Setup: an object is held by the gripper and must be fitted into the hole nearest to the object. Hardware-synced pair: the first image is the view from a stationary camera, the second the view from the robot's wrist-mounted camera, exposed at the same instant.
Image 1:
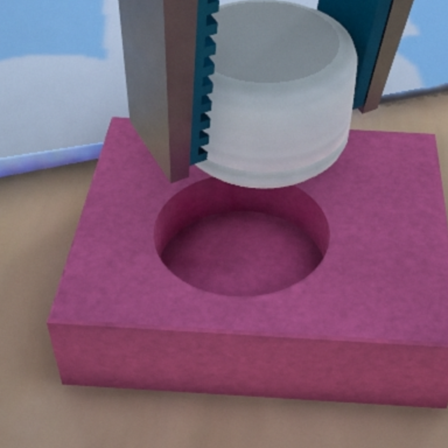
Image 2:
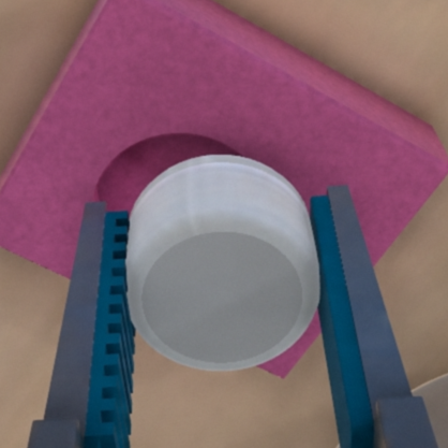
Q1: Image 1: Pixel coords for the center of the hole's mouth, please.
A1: (241, 230)
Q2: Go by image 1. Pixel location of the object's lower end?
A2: (262, 138)
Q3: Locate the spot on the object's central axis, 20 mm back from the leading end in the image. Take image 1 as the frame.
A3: (264, 48)
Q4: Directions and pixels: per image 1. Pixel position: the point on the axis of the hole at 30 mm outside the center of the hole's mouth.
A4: (242, 106)
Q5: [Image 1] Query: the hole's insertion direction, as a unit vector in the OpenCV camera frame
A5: [-0.02, 0.71, 0.70]
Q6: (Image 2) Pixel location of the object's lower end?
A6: (218, 228)
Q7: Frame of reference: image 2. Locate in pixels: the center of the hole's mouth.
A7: (179, 212)
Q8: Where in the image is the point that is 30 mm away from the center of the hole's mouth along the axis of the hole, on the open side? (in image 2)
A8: (178, 300)
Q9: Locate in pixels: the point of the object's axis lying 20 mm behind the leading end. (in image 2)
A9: (221, 293)
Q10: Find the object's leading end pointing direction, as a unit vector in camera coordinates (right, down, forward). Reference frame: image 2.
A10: [-0.01, -0.48, 0.88]
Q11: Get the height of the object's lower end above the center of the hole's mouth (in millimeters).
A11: 16 mm
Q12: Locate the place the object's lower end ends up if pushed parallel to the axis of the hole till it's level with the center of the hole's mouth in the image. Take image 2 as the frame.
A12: (216, 184)
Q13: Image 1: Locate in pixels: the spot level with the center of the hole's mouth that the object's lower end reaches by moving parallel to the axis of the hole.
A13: (260, 200)
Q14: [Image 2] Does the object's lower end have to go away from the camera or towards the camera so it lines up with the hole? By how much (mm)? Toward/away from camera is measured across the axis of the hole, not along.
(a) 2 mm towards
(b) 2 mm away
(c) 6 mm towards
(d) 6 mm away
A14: d
